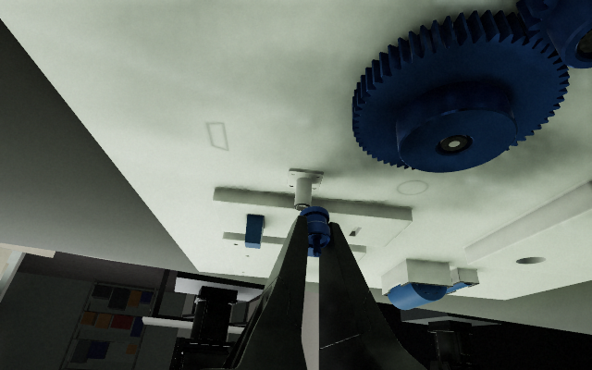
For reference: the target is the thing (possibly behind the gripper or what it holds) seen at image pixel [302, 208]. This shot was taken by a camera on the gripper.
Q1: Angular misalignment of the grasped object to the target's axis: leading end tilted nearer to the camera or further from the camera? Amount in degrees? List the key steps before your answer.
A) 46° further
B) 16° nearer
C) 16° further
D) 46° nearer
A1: If it were straight, the grasped object would be seen about 66° from end-on
It's seen about 50° from end-on
Its tail end leans 66 - 50 = 16° nearer to the camera, so its leading end points further from the camera
=> C

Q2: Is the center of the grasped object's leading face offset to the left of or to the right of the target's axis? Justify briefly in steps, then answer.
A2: Leading end at [314, 215], target at [302, 208]
Gap along the axis ≈ 3.5 mm
Pushed straight on, it lands at [314, 208]
Its miss has a component of 11.9 px to the right
Scale that way ≈ 2.01 px/mm
Offset = 11.9 / 2.01 = 5.9 mm
=> Right
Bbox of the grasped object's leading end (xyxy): [299, 205, 329, 224]
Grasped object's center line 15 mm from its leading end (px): [316, 240]
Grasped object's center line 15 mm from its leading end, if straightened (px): [312, 244]
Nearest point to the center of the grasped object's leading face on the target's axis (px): [302, 214]
